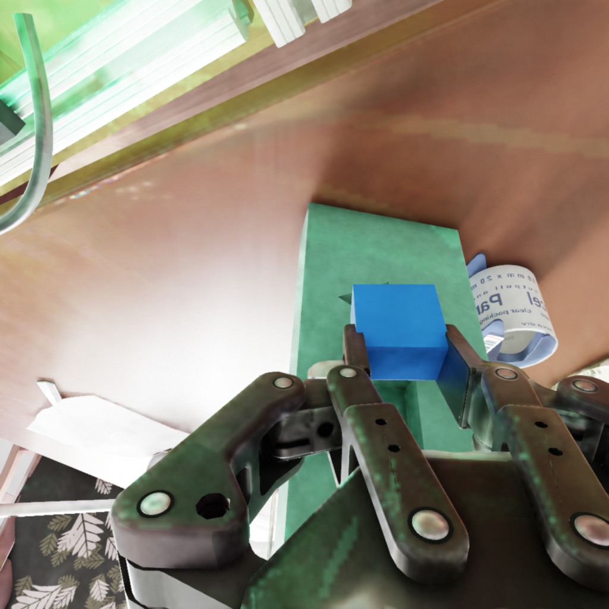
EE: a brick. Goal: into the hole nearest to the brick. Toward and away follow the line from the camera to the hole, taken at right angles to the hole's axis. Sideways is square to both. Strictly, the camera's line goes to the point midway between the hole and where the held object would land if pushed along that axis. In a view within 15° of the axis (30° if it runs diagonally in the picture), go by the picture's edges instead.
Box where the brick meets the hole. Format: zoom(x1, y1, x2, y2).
zoom(270, 250, 510, 490)
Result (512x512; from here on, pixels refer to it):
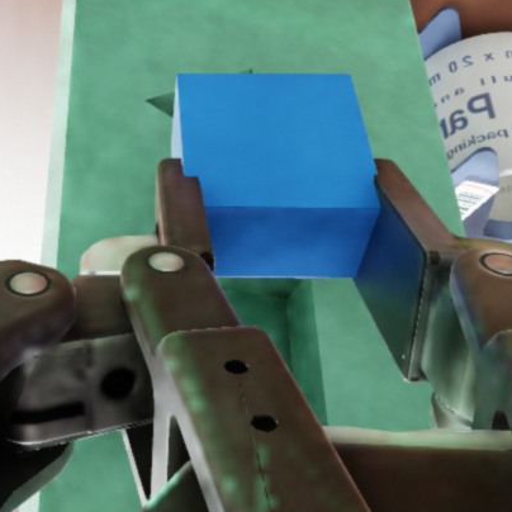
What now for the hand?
Swing the brick's tail end 14 degrees to the right, pivoting on its leading end. Shift the brick 9 mm to the right and 10 mm nearer to the camera. Then guide it straight in.
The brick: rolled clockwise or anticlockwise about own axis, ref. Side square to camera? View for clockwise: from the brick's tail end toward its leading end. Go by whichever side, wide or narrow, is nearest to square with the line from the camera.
anticlockwise
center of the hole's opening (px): [231, 337]
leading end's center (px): [257, 222]
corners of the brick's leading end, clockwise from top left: [181, 167], [318, 168], [343, 283], [189, 281]
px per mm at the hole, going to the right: 5.2
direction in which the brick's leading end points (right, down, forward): [0.02, 0.71, 0.71]
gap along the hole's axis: 23 mm
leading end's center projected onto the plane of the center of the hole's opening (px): [220, 277]
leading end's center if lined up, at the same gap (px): [271, 285]
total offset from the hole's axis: 13 mm
